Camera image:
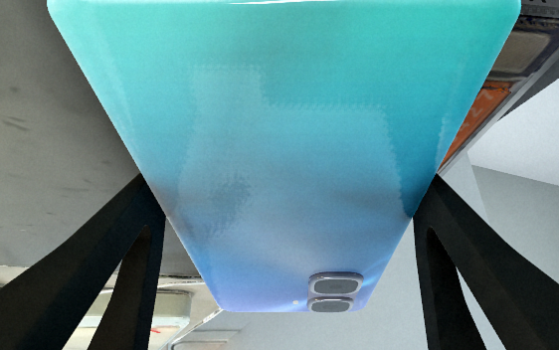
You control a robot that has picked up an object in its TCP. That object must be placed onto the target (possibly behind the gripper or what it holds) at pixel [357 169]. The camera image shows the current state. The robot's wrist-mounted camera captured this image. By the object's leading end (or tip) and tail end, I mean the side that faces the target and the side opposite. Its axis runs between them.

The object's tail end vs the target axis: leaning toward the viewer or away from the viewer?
Toward
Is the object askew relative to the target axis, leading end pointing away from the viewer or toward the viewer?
Away
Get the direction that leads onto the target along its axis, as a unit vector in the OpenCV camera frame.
[-0.06, -0.90, 0.44]
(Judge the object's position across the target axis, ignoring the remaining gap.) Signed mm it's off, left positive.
25 mm
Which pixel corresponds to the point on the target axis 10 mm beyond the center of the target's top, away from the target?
(361, 195)
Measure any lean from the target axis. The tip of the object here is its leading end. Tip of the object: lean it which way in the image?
Left
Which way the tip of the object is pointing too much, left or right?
It points too much to the right.
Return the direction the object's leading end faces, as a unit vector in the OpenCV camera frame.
[0.00, -0.85, 0.53]
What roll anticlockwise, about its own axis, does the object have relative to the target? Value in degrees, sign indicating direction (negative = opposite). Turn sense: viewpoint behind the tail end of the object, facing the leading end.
8
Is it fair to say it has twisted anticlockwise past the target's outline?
Yes
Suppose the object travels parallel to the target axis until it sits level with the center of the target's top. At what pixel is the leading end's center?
(286, 174)
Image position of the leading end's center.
(290, 235)
